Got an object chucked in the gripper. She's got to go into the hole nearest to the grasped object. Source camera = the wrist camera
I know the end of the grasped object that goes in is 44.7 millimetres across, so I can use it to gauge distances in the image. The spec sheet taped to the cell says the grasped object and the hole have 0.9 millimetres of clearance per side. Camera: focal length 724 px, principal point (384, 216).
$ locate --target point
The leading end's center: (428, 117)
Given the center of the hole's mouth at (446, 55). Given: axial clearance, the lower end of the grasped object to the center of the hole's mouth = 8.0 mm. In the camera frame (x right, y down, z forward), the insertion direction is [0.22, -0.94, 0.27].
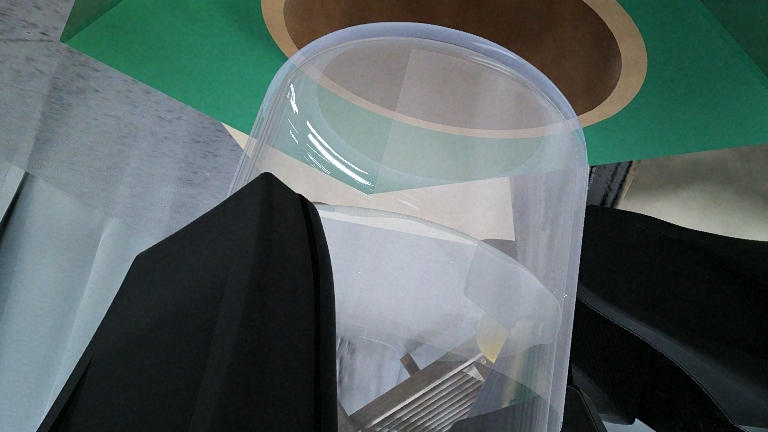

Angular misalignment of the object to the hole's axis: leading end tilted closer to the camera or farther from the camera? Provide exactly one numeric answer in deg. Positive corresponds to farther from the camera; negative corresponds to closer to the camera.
+11
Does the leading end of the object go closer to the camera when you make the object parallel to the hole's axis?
yes
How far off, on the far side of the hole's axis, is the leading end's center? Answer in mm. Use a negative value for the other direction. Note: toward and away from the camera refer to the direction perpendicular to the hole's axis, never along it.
+3.6
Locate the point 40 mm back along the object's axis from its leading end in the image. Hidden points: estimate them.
(361, 395)
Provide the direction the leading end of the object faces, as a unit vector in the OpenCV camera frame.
[0.22, -0.86, 0.46]
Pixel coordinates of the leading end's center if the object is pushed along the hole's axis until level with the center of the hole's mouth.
(439, 67)
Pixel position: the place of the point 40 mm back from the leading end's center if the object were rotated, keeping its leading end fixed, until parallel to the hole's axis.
(361, 404)
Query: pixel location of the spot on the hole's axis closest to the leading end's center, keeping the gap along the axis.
(435, 107)
